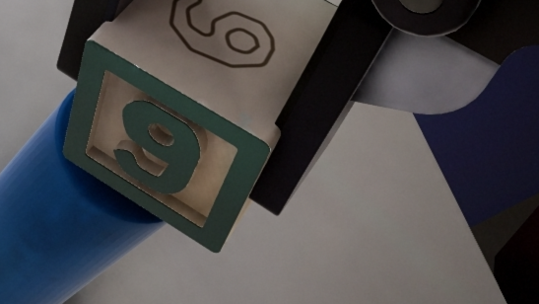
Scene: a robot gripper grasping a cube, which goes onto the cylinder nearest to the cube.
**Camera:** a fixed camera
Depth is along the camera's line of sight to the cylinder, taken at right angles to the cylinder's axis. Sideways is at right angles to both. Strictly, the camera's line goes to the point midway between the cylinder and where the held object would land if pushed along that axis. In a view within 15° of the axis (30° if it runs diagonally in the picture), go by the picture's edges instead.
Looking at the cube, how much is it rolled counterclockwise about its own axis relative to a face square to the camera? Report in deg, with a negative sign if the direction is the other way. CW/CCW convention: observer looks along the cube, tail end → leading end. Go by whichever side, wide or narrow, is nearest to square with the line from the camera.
-13
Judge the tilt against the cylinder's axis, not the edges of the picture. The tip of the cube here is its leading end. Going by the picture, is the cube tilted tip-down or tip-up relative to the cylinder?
tip-down
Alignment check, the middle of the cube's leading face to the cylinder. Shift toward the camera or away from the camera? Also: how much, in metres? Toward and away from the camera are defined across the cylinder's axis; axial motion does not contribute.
toward, 0.0021 m
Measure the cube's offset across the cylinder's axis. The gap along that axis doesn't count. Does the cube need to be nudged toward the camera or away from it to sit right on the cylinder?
Toward it
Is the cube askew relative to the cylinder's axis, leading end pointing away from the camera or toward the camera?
away
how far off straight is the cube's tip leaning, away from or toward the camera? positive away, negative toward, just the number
+6°
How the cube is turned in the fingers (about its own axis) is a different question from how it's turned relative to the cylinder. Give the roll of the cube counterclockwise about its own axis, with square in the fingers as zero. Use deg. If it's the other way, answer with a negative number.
2
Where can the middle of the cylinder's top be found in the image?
(133, 143)
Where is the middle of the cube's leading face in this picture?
(182, 143)
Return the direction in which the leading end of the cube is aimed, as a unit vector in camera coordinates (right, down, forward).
[-0.10, 0.64, 0.76]
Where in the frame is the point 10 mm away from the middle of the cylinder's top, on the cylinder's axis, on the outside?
(160, 118)
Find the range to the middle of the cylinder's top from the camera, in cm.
16.9 cm
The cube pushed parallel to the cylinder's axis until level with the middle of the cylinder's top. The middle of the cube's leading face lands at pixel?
(162, 161)
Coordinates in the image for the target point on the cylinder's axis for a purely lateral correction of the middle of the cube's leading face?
(153, 125)
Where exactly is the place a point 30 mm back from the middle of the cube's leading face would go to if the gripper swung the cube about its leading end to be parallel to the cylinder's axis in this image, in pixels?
(283, 56)
